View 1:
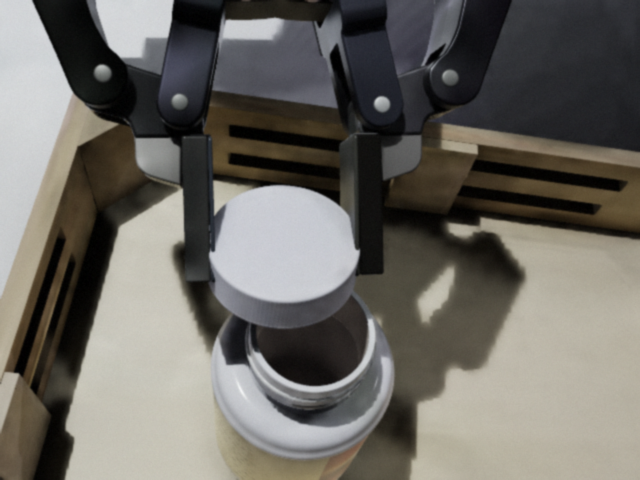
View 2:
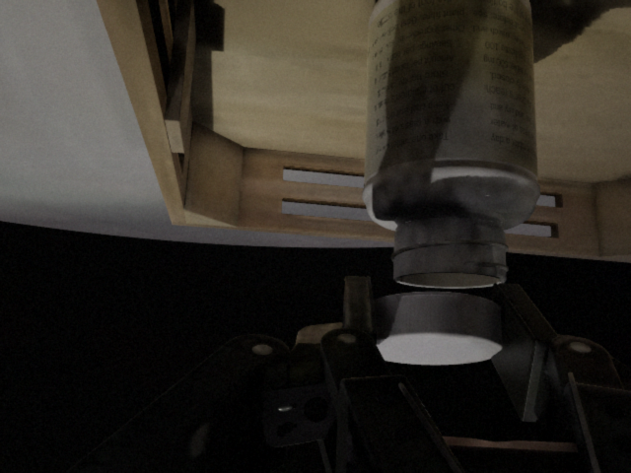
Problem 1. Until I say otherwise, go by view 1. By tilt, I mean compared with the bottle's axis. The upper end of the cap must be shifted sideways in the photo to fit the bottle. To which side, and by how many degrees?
Right, 2.8°

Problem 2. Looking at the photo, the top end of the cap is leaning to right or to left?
left

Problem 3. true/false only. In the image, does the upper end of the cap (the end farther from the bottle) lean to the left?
true

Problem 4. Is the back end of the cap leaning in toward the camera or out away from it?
away

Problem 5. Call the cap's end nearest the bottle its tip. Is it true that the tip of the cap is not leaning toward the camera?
No

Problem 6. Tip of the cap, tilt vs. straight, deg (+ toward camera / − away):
10.3°

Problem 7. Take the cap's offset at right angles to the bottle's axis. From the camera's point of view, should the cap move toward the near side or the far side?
Toward the near side.

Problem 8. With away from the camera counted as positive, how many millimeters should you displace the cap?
-11.3 mm

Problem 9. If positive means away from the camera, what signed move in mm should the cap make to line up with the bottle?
-11.3 mm

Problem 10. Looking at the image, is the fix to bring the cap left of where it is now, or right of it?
The fix is to bring it right.

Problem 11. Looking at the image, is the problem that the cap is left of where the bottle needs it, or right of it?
It's left of it.

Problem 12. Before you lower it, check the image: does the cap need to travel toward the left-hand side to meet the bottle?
No
